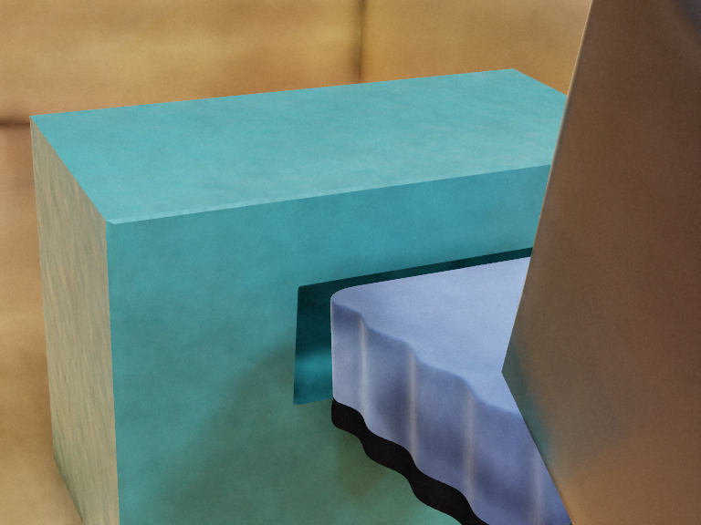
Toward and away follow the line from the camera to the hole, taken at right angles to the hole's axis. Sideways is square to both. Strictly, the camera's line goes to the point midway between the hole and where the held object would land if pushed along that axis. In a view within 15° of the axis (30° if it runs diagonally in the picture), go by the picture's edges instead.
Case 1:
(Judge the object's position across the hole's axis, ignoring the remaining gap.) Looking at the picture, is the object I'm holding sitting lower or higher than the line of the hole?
higher
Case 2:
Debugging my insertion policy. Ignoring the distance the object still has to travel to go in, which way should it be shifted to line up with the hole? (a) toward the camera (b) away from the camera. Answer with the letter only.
b
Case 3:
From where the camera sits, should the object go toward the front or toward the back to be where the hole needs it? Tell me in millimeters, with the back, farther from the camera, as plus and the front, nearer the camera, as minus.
+3 mm
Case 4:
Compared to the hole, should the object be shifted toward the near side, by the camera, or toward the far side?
Toward the far side, 3 mm.
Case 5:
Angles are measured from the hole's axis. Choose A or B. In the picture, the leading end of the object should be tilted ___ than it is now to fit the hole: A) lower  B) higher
B
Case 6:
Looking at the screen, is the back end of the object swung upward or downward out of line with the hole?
upward
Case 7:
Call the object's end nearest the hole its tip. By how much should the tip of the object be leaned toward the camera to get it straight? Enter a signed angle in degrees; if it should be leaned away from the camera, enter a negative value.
6°
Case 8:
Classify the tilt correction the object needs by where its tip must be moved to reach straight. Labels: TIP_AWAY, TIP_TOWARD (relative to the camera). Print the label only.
TIP_TOWARD
